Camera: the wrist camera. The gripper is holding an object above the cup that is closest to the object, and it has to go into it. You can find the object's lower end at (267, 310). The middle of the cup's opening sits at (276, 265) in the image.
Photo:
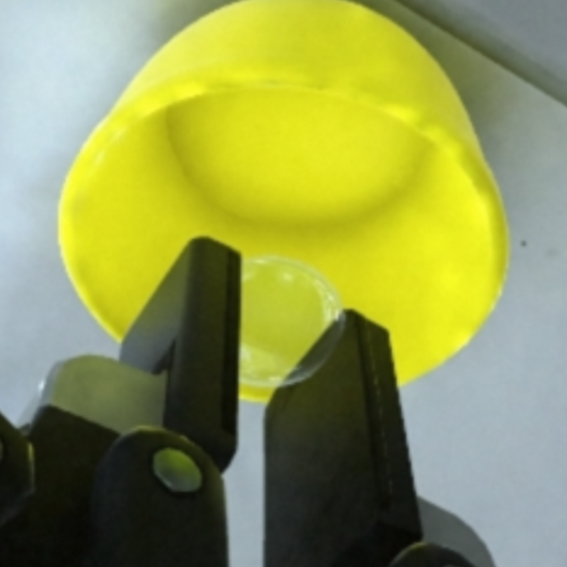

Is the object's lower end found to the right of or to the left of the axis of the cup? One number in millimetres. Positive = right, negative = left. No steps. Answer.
-0.2
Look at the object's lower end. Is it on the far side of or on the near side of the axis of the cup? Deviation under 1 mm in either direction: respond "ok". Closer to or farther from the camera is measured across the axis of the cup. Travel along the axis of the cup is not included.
far side
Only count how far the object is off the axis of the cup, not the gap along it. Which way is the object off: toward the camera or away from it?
Away from the camera, 3.5 mm.
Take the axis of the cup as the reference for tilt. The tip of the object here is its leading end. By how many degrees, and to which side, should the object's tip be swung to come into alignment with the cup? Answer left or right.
5 degrees, right
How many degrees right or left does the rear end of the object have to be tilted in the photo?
5° left.
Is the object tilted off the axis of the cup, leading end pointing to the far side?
yes
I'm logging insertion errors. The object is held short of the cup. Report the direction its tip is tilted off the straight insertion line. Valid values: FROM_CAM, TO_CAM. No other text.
FROM_CAM
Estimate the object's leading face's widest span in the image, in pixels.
143 px
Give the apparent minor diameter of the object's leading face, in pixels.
114 px
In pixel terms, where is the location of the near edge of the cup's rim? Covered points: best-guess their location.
(302, 87)
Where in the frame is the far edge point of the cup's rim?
(257, 396)
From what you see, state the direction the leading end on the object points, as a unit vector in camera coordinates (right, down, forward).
[0.04, -0.62, 0.79]
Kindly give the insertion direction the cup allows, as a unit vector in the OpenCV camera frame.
[0.14, -0.73, 0.67]
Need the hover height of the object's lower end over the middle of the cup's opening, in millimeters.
4.8 mm
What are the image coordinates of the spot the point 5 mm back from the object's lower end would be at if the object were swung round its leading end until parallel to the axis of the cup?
(263, 338)
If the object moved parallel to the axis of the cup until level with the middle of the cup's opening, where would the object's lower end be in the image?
(271, 284)
